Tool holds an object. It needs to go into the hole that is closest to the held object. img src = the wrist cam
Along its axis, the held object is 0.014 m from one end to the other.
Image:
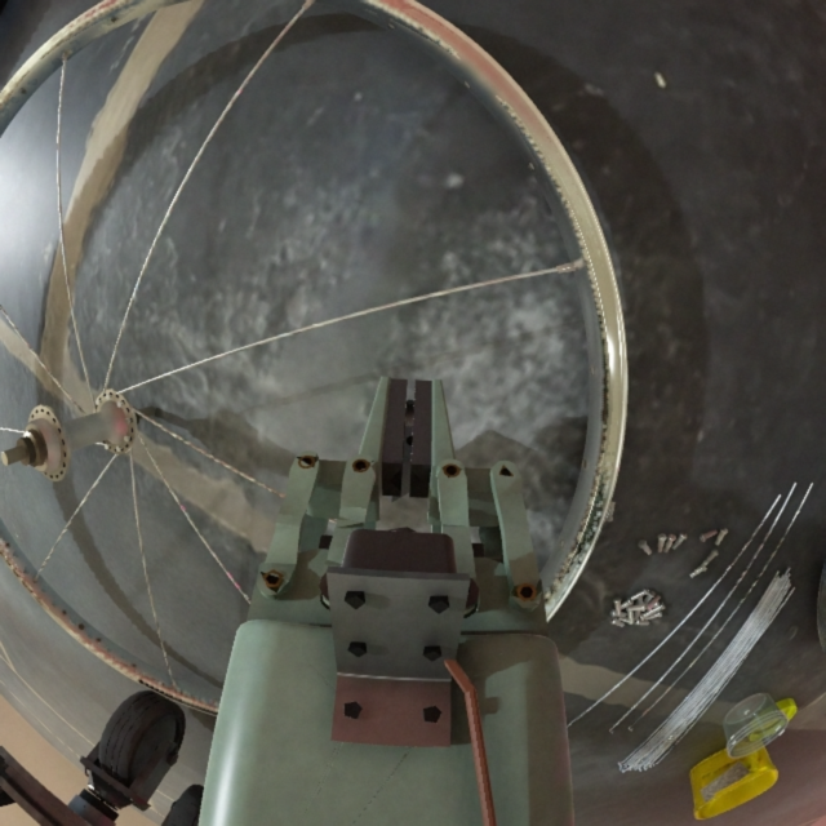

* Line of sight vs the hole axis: 45°
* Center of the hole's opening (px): (412, 440)
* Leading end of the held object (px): (409, 423)
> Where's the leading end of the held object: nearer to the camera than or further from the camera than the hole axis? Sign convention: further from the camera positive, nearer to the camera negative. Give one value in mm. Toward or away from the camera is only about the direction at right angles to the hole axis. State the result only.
4.1
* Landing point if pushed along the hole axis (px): (407, 434)
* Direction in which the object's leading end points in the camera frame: [-0.05, 0.76, 0.65]
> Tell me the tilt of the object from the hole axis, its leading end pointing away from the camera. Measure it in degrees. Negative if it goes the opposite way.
0
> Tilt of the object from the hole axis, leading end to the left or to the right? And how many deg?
Right, 1°
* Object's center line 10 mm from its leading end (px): (410, 407)
